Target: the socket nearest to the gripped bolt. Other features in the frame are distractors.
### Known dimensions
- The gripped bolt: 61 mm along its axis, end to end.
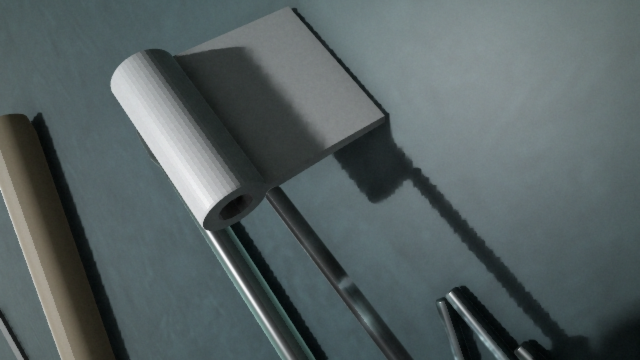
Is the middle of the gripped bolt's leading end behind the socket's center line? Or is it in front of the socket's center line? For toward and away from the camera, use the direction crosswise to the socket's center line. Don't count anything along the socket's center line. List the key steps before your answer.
Leading end at [271, 191], socket at [236, 206]
Gap along the axis ≈ 3.3 mm
Pushed straight in, it lands at [264, 180]
Its miss has a component of 5.2 px toward the viewer
Scale that way ≈ 1.61 px/mm
Offset = 5.2 / 1.61 = 3.2 mm
=> in front
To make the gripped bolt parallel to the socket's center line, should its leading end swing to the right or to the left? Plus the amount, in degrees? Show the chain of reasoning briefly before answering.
Leading end at [271, 191]
30 mm back along its center line: [351, 294]
If it were straight, that would be at [349, 296]
The difference has a component of 2.0 px to the right
At about 4.69 px/mm, that's 2.0 / 4.69 = 0.4 mm
Its tail end leans asin(0.4 / 30) = 1° that way, so its leading end points to the left
=> 1° right
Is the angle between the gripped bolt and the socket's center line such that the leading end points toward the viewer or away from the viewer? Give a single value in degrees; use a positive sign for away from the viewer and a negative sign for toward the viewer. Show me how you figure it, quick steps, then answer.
If it were straight, the gripped bolt would be seen about 69° from end-on
It's seen about 69° from end-on
Its tail end leans 69 - 69 = 0°
=> 0
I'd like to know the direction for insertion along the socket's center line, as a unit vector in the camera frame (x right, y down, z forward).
[-0.58, -0.74, 0.33]
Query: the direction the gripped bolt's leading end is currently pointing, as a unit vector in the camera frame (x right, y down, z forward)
[-0.59, -0.73, 0.33]
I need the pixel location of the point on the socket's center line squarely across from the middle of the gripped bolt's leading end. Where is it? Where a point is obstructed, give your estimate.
[243, 217]
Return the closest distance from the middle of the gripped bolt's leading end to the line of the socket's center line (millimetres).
9.5
